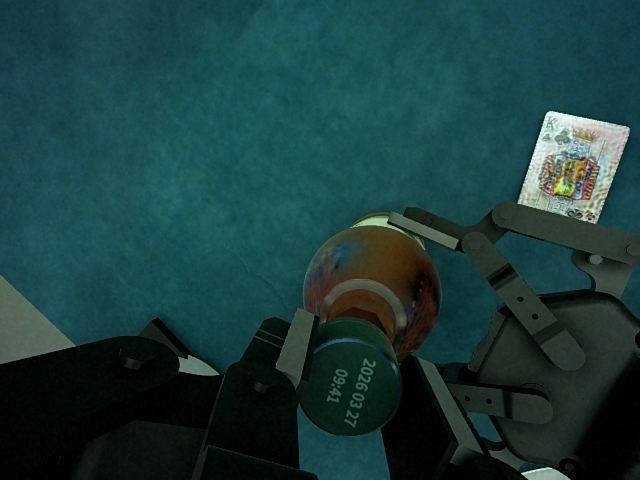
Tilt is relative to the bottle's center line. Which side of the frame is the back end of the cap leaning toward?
Right
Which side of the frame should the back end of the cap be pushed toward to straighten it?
Left
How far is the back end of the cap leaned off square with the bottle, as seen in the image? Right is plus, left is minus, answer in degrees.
8°
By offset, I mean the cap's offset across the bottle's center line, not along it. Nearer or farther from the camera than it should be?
farther
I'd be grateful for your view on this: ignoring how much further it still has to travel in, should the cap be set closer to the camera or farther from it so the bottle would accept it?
closer
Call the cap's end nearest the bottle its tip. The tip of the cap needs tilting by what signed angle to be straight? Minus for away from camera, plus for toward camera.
+2°
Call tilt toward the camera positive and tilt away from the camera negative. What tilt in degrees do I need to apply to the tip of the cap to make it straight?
+2°
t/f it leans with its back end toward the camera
true
